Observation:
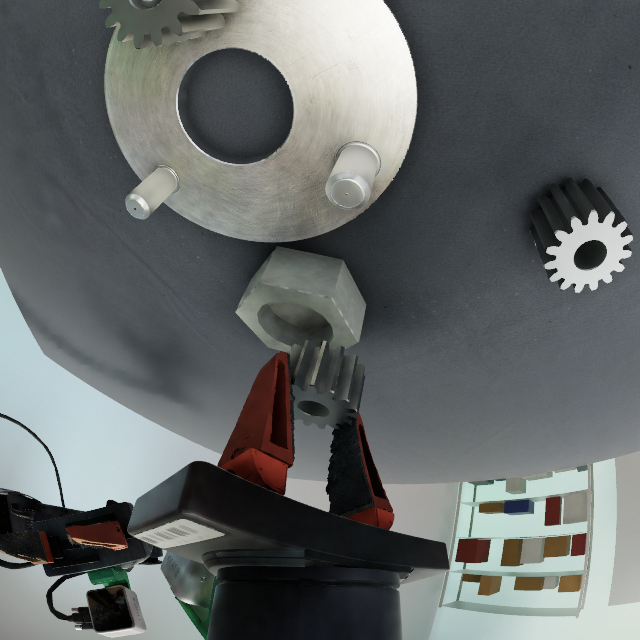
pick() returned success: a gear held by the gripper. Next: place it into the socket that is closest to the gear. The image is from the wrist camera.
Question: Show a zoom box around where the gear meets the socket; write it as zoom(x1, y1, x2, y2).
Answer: zoom(250, 250, 480, 480)
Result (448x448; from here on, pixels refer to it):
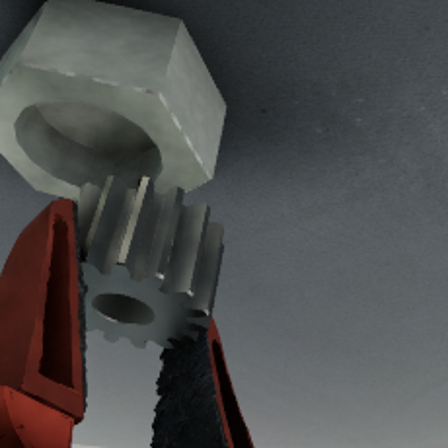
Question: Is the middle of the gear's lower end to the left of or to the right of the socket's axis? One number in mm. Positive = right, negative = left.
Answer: 21.5
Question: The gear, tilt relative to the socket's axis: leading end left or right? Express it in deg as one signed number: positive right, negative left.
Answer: 0.9
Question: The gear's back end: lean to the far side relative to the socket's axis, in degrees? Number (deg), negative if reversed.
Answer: -7.2
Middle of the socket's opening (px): (87, 150)
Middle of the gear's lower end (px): (145, 227)
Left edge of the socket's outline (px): (14, 127)
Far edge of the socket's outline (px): (79, 187)
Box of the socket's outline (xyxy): [14, 99, 161, 193]
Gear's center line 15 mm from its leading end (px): (132, 274)
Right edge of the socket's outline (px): (161, 173)
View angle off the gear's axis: 55.5°
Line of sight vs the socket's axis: 57.5°
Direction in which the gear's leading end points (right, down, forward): [0.23, -0.70, 0.67]
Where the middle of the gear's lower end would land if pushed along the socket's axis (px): (160, 171)
